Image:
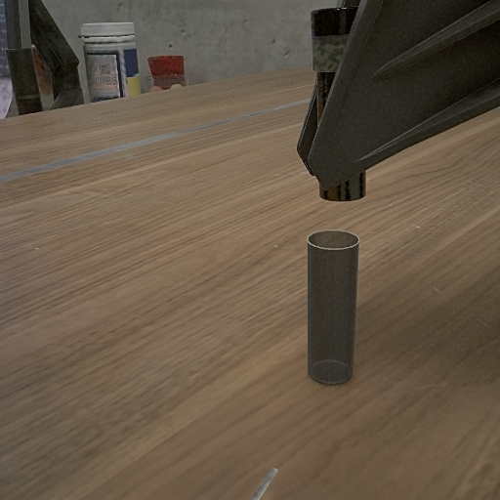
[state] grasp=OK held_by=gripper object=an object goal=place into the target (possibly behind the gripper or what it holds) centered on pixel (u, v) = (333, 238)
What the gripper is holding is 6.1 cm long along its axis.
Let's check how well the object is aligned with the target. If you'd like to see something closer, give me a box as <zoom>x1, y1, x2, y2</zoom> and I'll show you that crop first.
<zoom>270, 160, 380, 270</zoom>
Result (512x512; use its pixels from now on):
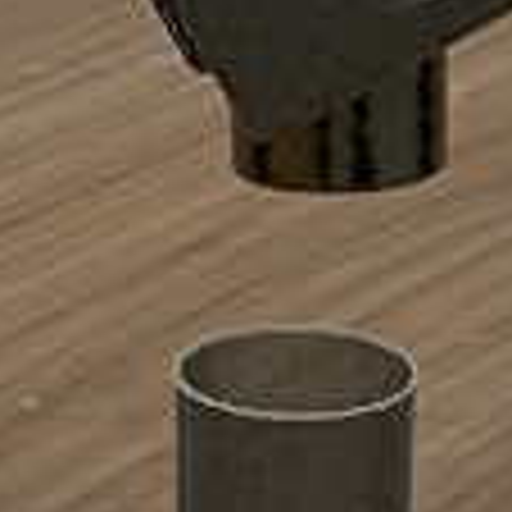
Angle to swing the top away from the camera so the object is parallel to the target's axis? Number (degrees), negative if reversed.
-3
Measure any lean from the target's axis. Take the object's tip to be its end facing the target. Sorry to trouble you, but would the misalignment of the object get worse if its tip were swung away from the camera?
No
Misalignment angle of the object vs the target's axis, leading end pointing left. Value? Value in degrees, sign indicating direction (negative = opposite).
-2
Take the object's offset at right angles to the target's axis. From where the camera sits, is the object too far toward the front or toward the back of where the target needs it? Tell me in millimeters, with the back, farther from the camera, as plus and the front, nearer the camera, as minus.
-3.0 mm
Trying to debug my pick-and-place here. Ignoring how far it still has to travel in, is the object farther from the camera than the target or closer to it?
Closer
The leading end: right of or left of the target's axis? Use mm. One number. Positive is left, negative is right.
-2.9
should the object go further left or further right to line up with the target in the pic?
further left
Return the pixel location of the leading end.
(338, 168)
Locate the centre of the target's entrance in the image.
(295, 368)
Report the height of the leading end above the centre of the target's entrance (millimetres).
17.1
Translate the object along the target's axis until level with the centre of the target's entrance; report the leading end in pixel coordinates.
(333, 384)
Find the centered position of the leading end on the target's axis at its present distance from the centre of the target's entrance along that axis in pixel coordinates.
(299, 155)
